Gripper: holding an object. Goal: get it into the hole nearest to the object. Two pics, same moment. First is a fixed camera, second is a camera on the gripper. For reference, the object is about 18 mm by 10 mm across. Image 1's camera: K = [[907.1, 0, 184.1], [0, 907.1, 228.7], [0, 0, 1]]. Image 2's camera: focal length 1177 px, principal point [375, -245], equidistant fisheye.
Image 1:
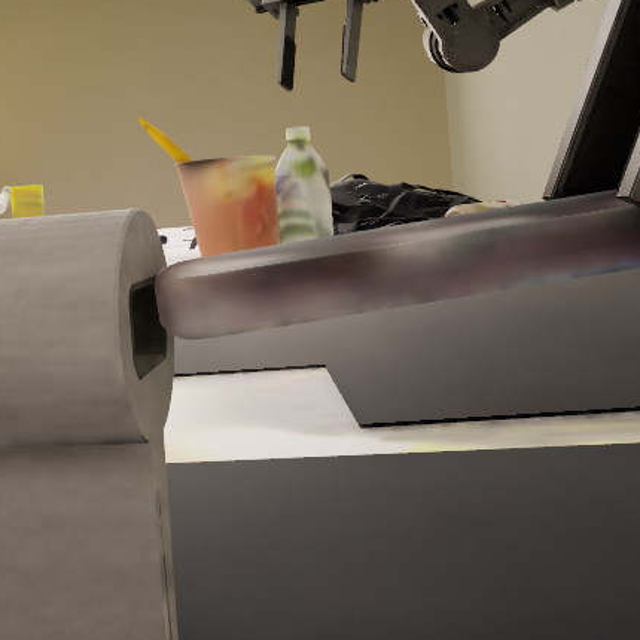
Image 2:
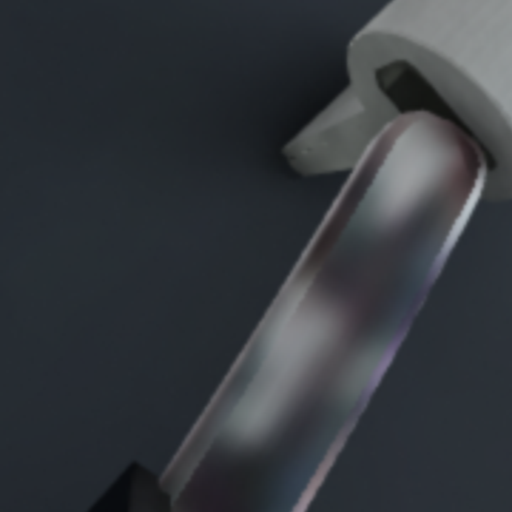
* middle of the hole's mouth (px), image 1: [149, 324]
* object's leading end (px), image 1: [157, 303]
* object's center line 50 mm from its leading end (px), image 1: [463, 253]
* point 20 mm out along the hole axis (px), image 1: [275, 317]
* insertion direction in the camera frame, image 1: [-0.98, 0.07, 0.19]
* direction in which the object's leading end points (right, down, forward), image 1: [-0.99, 0.16, -0.01]
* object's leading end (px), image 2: [446, 130]
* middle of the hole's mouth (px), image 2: [433, 120]
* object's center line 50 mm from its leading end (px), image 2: [290, 399]
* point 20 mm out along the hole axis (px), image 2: [352, 204]
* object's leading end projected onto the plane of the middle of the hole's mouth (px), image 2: [450, 126]
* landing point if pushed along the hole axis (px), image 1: [151, 303]
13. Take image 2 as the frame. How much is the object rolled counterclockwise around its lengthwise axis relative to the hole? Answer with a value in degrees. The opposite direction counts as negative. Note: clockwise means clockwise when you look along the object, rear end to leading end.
9
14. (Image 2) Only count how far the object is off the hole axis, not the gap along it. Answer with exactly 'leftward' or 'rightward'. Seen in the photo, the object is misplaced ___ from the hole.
rightward
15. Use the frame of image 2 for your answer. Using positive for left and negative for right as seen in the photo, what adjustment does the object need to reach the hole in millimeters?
+3 mm
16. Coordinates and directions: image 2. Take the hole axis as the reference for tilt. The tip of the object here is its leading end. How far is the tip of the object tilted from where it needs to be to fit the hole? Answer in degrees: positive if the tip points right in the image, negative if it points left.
-13°
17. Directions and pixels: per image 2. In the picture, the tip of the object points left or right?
left
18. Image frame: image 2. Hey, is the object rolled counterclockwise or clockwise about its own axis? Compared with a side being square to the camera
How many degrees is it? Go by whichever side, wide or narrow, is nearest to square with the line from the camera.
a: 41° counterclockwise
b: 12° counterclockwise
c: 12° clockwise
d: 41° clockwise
c
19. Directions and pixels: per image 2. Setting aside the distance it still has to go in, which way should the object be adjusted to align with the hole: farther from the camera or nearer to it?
Farther
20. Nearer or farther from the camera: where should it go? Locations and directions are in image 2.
farther
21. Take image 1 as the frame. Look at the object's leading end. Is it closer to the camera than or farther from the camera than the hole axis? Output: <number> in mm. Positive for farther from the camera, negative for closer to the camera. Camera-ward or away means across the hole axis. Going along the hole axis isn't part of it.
2
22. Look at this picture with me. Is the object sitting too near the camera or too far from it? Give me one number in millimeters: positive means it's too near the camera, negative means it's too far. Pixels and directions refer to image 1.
-2 mm
